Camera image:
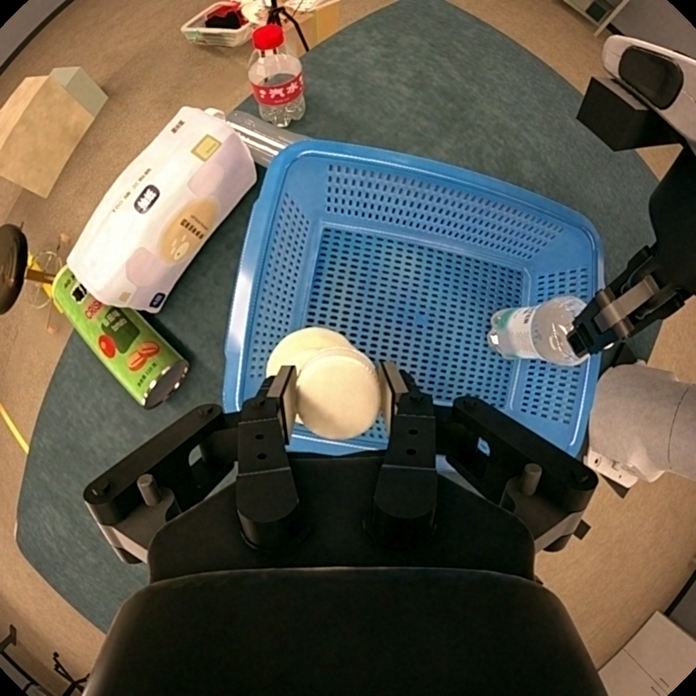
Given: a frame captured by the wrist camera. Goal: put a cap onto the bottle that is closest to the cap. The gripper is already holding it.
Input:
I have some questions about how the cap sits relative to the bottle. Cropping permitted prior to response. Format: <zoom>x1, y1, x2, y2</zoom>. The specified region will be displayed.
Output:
<zoom>240, 280, 440, 480</zoom>
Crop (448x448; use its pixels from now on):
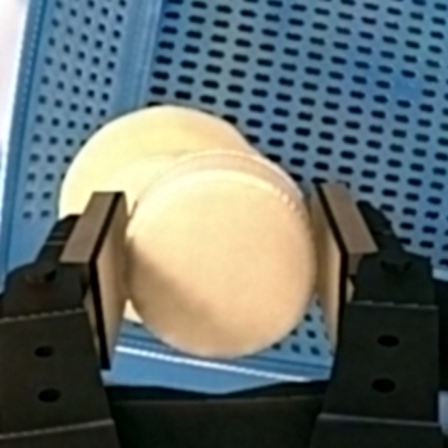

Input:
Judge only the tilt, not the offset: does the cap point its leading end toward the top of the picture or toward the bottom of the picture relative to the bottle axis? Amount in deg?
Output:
11° up

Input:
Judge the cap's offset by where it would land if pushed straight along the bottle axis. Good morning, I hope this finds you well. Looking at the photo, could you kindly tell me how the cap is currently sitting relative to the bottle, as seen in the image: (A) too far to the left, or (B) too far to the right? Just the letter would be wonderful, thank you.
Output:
B

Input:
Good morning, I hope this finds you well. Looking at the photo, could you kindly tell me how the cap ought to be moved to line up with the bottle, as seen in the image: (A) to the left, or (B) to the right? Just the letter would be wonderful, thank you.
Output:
A

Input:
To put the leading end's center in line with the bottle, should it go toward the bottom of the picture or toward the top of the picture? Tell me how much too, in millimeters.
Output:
1.5 mm down

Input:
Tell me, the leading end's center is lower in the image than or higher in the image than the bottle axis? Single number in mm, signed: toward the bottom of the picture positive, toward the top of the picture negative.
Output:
-1.5
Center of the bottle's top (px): (161, 232)
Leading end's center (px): (220, 237)
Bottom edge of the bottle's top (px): (162, 301)
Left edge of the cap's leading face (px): (128, 236)
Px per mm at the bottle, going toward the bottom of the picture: 4.0
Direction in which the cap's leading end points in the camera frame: [-0.03, -0.20, 0.98]

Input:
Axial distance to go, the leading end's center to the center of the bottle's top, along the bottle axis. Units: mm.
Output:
Unclear from nearly end-on: about 14 to 33 mm. A look from the side would help.
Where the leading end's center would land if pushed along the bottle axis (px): (219, 226)
